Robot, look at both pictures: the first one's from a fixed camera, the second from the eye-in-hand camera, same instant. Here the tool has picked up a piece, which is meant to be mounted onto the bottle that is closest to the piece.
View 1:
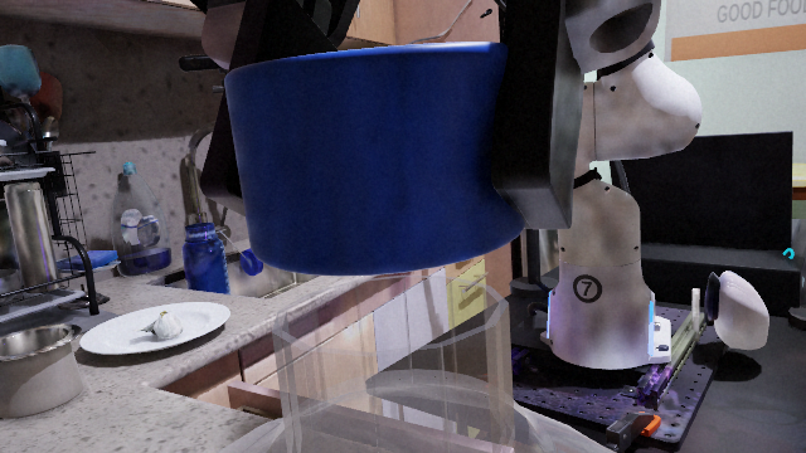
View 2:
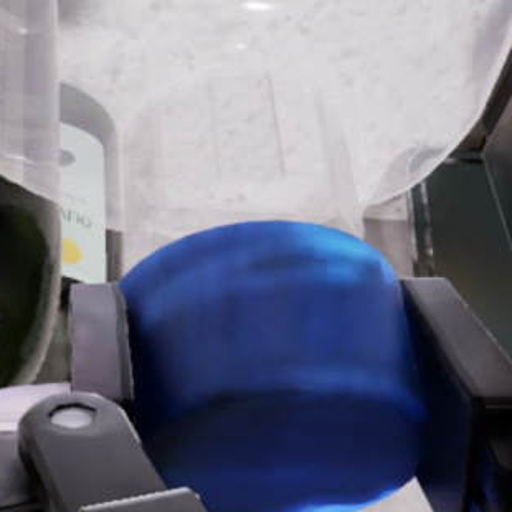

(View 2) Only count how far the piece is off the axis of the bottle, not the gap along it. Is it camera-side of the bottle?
Yes.

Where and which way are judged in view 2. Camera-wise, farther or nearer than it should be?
Nearer

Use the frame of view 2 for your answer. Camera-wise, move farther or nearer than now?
Farther

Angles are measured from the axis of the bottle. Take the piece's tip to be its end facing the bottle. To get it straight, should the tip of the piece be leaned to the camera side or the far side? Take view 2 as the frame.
Lean it 3° to the far side.

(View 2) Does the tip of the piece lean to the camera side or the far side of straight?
It leans to the camera side, by 3°.

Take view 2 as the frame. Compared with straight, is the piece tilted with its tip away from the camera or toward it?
It's tilted with its tip toward the camera.
